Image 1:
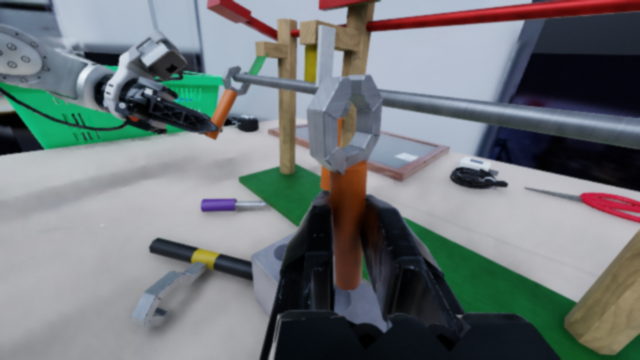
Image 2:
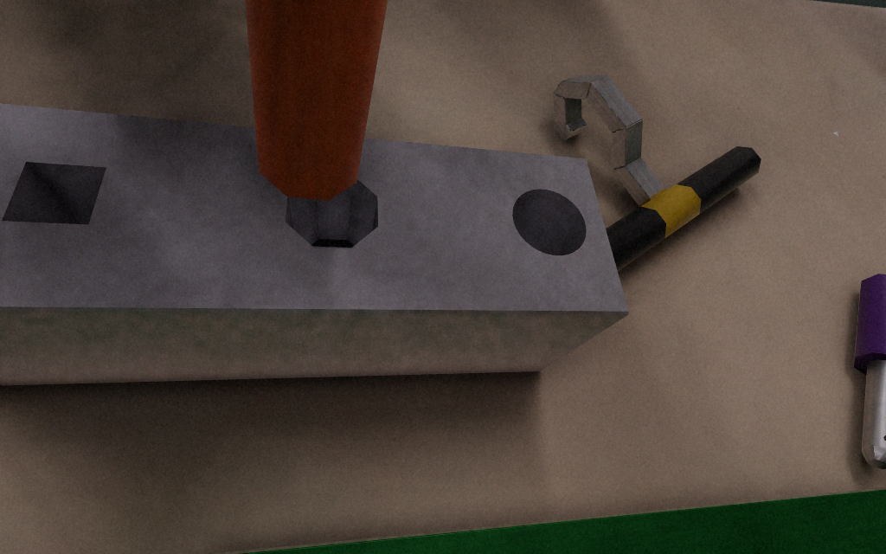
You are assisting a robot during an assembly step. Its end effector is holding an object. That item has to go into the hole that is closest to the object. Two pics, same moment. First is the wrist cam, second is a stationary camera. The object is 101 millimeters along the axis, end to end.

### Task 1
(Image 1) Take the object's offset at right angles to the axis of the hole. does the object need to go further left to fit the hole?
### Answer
yes
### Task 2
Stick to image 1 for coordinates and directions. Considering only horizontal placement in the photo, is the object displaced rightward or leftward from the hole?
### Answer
It's displaced rightward.
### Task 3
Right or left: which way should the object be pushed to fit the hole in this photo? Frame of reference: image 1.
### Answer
It should be pushed to the left.
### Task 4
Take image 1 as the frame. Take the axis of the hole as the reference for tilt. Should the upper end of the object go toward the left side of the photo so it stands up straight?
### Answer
No
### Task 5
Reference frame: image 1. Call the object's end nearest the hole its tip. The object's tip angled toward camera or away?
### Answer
away
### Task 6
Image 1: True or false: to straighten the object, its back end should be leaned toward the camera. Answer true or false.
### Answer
false
